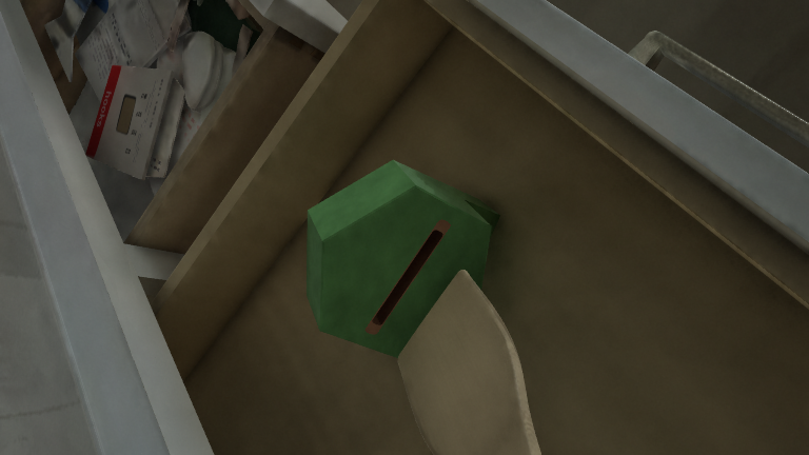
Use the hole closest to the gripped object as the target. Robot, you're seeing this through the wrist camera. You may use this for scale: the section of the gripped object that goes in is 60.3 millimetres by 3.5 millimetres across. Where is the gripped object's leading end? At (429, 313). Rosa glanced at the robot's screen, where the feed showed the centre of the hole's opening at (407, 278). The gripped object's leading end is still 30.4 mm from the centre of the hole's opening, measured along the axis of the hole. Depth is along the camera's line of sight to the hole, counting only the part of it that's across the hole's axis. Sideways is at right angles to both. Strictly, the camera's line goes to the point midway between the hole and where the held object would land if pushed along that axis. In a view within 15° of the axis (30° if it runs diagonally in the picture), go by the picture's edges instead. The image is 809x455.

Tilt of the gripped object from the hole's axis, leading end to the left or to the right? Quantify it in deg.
4° right
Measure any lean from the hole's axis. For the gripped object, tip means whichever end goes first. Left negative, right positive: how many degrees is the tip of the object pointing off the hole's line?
4°
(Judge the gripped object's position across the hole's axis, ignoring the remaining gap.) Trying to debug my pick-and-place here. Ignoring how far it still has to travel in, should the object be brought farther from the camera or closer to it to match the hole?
Closer
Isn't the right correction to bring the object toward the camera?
Yes
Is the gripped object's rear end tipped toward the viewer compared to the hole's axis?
yes
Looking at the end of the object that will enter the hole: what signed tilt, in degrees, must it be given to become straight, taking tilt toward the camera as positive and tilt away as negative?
7°
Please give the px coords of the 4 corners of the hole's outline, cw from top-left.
(434, 228), (444, 233), (380, 326), (370, 322)
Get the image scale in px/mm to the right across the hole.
1.8
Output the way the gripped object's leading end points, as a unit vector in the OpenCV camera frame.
[-0.22, -0.38, 0.90]
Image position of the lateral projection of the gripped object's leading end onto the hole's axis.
(427, 309)
